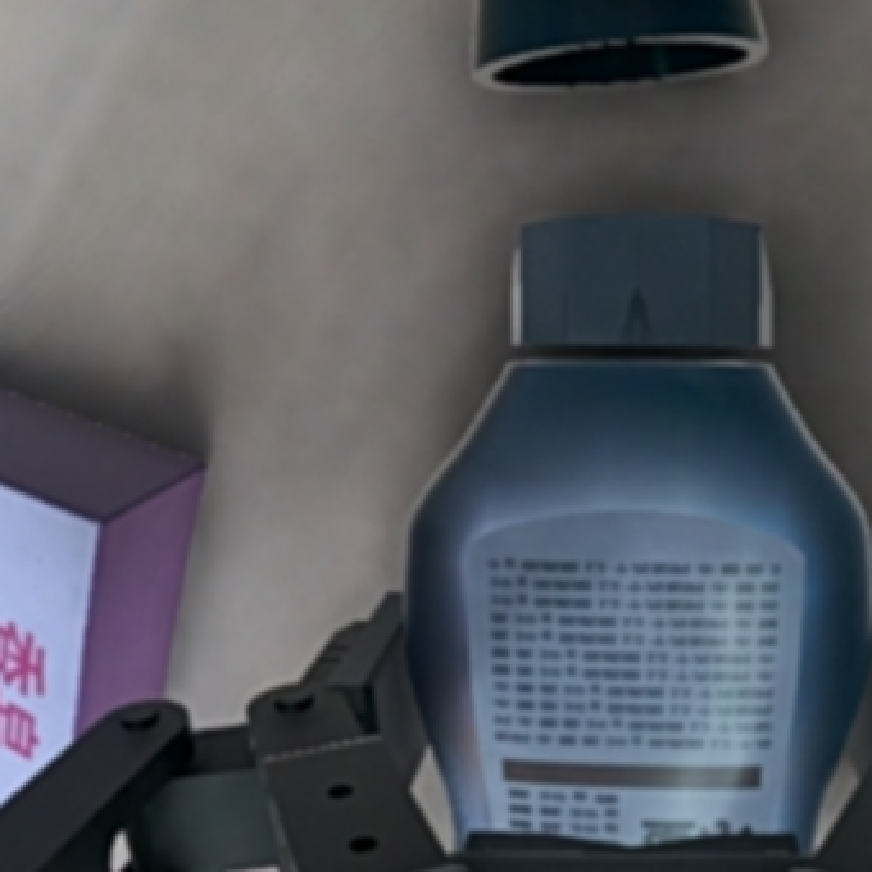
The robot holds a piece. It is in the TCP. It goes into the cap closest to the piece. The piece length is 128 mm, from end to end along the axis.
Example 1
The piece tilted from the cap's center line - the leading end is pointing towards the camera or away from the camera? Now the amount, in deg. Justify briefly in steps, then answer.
If it were straight, the piece would be seen about 90° from end-on
It's seen about 83° from end-on
Its back end leans 90 - 83 = 7° towards the camera, so its leading end points away from the camera
Final answer: away, 7 degrees
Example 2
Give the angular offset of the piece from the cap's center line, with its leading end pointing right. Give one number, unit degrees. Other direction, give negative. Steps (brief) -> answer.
Leading end at (641, 229)
50 mm back along its center line: (638, 588)
If it were straight, that would be at (671, 573)
The difference has a component of 33.1 px left
At about 6.9 px/mm, that's 33.1 / 6.9 = 4.8 mm
Its back end leans asin(4.8 / 50) = 6° that way, so its leading end points right
Final answer: 6
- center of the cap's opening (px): (620, 65)
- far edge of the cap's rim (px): (622, 82)
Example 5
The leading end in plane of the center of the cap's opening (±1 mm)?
no
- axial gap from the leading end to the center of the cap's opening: 23.1 mm
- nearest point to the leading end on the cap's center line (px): (636, 230)
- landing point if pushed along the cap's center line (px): (625, 64)
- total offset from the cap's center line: 0.7 mm
